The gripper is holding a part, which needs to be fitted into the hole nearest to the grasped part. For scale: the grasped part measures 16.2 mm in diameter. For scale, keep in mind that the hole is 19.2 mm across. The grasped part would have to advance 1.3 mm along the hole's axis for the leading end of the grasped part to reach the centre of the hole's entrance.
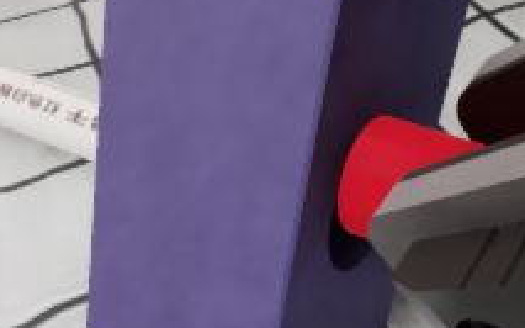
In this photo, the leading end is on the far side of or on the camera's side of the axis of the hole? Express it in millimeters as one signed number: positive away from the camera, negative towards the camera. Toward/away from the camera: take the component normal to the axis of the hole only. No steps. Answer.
-5.3

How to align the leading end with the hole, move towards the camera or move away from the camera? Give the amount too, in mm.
away, 5.3 mm

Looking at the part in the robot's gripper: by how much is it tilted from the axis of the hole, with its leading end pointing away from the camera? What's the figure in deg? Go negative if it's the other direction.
0

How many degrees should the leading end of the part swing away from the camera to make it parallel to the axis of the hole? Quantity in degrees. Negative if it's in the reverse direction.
0

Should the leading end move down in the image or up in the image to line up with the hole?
down

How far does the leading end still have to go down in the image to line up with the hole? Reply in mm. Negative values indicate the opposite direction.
+4.7

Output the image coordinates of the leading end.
x=369, y=175

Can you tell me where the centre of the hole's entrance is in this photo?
x=364, y=209

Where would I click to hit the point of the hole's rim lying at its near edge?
x=336, y=201

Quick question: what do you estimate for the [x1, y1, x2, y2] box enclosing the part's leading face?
[337, 115, 397, 232]

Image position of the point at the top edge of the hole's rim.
x=386, y=145

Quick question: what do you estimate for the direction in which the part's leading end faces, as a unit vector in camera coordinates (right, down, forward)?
[-0.86, -0.33, 0.39]

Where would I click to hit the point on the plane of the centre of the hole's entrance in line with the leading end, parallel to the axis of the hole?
x=360, y=172

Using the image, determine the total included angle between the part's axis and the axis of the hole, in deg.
0°
